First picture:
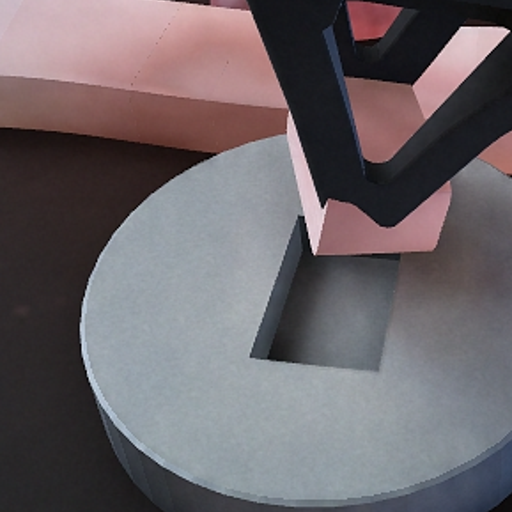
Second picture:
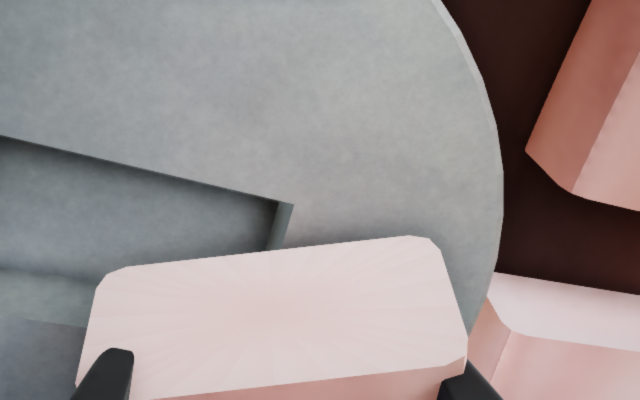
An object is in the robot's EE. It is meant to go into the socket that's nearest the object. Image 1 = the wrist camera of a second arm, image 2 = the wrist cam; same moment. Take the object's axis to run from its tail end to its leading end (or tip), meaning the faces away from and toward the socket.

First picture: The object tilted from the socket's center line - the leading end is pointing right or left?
Left
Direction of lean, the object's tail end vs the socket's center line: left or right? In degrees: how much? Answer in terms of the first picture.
Right, 13.0°
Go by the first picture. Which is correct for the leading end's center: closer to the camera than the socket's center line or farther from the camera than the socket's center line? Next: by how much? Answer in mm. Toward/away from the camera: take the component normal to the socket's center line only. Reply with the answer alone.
Farther, 20.2 mm
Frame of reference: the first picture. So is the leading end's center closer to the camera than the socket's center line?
No
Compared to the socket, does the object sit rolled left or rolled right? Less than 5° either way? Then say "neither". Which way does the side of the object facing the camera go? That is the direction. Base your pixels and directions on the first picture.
Right
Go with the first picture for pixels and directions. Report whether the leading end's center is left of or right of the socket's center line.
Right
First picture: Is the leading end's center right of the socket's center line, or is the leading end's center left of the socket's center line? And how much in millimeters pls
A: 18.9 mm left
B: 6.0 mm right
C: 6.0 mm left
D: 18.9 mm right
B
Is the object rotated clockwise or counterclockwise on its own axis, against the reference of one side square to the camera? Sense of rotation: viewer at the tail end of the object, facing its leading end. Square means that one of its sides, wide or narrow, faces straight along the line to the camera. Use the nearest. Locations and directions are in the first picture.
Counterclockwise
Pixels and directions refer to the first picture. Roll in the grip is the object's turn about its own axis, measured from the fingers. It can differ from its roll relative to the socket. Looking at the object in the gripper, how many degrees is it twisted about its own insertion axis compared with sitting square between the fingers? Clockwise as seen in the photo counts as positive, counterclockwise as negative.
-9.4°
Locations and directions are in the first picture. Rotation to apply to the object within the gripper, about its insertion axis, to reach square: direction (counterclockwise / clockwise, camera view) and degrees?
clockwise, 9.4°
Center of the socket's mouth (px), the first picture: [333, 288]
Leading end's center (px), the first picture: [354, 191]
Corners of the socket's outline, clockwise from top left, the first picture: [294, 214], [410, 225], [378, 372], [248, 358]
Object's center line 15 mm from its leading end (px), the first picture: [367, 139]
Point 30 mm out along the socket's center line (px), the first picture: [323, 182]
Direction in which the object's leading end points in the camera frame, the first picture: [-0.24, 0.70, 0.68]
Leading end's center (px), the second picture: [281, 320]
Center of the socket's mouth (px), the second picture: [121, 253]
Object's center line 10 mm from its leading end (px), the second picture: [284, 385]
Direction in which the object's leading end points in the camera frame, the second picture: [-0.08, -0.62, 0.78]
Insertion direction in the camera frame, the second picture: [-0.10, -0.43, 0.90]
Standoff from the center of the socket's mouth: 7.6 mm
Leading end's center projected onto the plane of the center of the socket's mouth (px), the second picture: [278, 287]
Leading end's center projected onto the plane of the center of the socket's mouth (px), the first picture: [356, 216]
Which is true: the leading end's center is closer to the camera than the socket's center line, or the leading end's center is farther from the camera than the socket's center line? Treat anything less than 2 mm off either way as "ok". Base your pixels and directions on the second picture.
Farther
